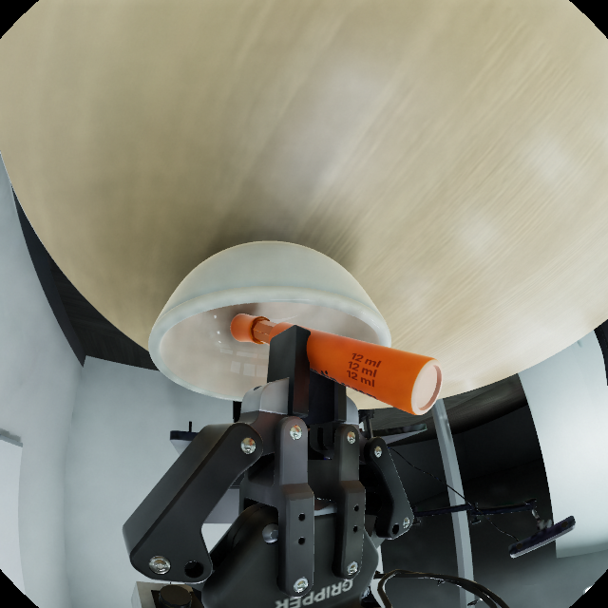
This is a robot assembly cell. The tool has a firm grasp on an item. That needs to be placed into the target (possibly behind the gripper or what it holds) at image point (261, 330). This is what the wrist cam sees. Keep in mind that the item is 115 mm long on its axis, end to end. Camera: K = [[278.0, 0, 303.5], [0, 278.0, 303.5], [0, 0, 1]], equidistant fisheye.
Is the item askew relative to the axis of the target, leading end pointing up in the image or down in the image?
Up
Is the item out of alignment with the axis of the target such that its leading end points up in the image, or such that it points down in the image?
Up
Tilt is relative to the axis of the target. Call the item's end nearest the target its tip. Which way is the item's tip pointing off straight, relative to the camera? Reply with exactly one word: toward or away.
away
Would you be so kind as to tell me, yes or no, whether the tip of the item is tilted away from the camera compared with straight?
Yes
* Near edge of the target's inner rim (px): (250, 328)
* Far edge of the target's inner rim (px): (271, 331)
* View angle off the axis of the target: 31 degrees
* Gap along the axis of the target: 2 mm
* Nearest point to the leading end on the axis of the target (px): (262, 330)
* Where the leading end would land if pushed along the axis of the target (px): (261, 330)
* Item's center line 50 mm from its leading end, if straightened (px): (317, 338)
